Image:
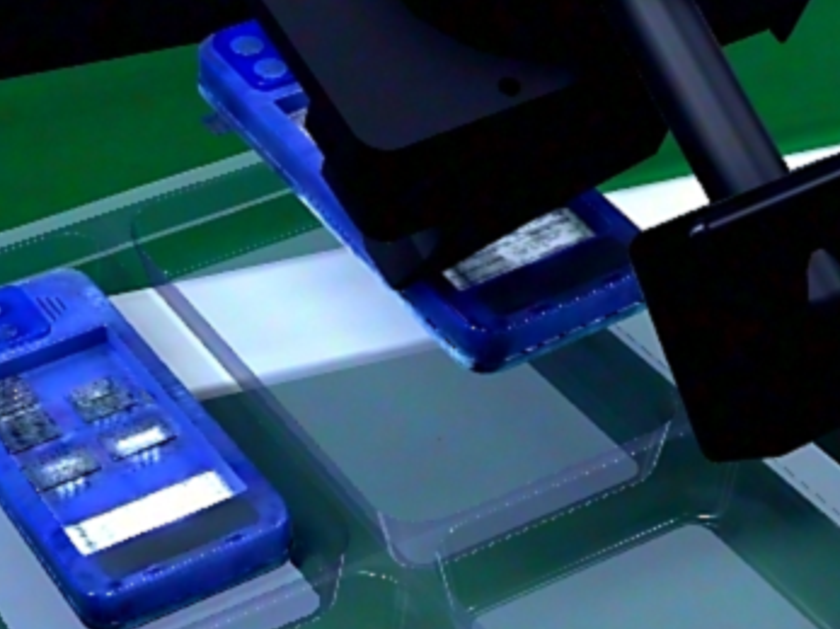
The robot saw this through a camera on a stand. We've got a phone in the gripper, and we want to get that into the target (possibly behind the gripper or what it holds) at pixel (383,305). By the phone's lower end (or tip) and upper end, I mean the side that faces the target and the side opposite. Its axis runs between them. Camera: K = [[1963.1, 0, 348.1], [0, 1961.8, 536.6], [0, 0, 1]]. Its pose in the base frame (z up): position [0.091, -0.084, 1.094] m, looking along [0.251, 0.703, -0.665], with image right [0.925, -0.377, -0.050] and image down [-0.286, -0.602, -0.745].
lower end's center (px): [407, 192]
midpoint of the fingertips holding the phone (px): [400, 261]
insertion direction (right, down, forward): [0.05, 0.74, 0.67]
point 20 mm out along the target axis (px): [380, 240]
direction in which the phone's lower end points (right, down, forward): [-0.03, 0.66, 0.75]
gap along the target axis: 37.5 mm
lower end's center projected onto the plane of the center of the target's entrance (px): [411, 318]

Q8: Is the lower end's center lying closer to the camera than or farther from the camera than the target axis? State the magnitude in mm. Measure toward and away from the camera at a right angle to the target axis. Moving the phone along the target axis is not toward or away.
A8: closer, 6.3 mm

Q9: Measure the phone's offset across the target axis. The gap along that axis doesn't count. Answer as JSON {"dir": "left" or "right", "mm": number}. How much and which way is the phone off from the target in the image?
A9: {"dir": "right", "mm": 7.1}

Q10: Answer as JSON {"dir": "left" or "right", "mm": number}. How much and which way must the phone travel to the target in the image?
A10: {"dir": "left", "mm": 7.1}

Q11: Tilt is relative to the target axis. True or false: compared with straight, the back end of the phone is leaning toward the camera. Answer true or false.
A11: true

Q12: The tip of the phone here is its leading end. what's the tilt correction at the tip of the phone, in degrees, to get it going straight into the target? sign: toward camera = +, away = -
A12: +7°

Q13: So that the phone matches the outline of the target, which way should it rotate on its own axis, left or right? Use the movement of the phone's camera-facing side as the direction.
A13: left

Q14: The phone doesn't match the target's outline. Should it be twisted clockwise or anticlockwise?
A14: clockwise

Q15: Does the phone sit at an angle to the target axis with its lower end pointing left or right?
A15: left

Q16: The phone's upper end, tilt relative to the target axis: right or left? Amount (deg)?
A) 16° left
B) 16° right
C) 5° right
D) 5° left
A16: C

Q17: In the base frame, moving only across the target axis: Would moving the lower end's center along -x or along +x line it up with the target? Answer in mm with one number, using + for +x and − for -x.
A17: -4.2

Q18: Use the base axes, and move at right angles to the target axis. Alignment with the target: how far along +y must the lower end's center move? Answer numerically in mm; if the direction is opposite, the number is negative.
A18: 8.5

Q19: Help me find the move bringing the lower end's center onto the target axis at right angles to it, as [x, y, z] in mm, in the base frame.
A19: [-4.2, 8.5, 0.0]

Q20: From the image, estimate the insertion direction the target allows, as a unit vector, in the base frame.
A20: [0.00, 0.00, -1.00]
